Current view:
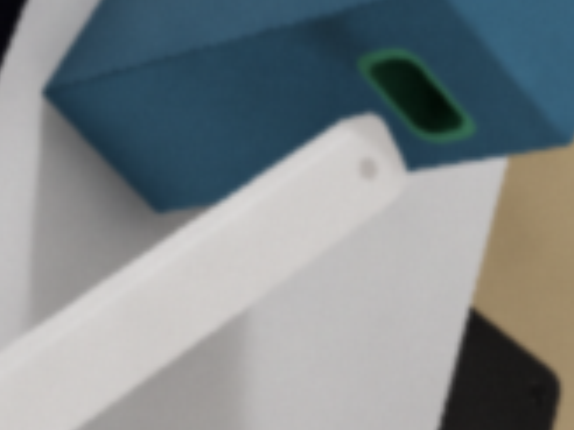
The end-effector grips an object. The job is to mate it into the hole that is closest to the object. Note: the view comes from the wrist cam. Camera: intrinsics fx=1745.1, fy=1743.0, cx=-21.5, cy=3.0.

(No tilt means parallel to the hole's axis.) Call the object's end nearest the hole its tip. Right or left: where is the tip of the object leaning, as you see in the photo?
right
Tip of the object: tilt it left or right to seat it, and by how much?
Left by 22°
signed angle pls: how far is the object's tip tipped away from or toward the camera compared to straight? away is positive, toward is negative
+8°
